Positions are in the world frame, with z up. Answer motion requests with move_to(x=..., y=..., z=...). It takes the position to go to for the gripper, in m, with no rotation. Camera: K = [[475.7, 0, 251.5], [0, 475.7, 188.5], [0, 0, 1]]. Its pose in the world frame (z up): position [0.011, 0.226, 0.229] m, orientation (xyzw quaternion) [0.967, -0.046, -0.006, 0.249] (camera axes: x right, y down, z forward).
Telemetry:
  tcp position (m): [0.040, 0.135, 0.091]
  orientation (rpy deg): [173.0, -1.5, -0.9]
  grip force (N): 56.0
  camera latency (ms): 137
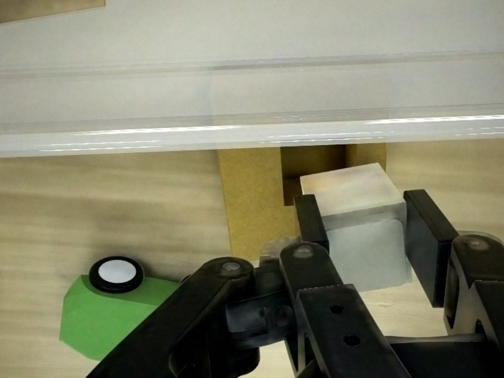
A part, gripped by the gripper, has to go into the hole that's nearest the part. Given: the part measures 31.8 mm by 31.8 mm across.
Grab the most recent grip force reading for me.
56.0 N
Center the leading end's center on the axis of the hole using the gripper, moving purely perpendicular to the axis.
move_to(x=0.032, y=0.142, z=0.091)
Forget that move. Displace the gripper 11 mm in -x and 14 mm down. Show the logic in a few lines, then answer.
Now at [0.040, 0.135, 0.091]
Move by [-0.011, 0.000, -0.014]
x: 0.040 - 0.011 = 0.029
y: 0.135 + 0.000 = 0.135
z: 0.091 - 0.014 = 0.077
Final answer: move_to(x=0.029, y=0.135, z=0.077)
